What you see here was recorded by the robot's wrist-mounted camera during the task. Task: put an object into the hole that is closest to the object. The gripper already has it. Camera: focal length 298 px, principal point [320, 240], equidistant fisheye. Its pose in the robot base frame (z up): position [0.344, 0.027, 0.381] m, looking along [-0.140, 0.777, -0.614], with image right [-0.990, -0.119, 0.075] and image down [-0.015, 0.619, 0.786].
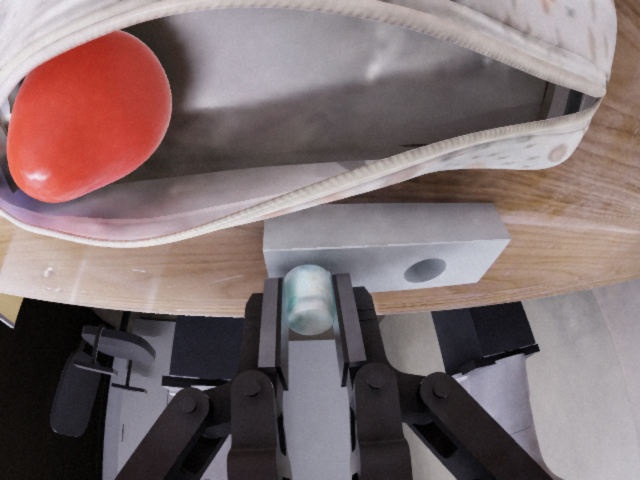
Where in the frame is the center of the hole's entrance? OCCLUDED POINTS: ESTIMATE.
[306, 278]
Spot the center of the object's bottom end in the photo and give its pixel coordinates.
[307, 281]
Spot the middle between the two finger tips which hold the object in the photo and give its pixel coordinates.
[309, 304]
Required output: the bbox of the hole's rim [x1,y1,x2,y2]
[282, 265, 330, 290]
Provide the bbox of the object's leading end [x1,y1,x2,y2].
[284, 264, 331, 297]
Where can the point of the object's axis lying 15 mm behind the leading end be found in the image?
[310, 312]
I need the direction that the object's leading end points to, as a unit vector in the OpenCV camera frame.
[-0.08, -0.61, 0.79]
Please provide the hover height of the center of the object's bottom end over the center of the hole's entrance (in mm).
4.2 mm
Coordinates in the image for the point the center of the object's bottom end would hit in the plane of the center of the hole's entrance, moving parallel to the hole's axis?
[307, 272]
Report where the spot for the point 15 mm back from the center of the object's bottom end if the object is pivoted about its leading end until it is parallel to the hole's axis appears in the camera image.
[310, 317]
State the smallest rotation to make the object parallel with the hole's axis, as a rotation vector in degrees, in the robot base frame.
[-14, -1, 0]
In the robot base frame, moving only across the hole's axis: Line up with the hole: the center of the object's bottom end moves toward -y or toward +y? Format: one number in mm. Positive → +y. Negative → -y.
4.4
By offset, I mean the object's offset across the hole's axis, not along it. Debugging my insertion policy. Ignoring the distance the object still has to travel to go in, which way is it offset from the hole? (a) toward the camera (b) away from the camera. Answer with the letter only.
a
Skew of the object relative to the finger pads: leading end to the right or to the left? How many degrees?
left, 0.7 deg
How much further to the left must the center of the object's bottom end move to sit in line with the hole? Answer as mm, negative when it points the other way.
0.3
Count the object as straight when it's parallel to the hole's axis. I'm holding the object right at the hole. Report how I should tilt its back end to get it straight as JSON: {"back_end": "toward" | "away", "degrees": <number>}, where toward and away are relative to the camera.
{"back_end": "away", "degrees": 13.9}
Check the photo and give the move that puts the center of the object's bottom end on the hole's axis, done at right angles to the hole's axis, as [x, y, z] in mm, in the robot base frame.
[-0.2, 4.4, 0.0]
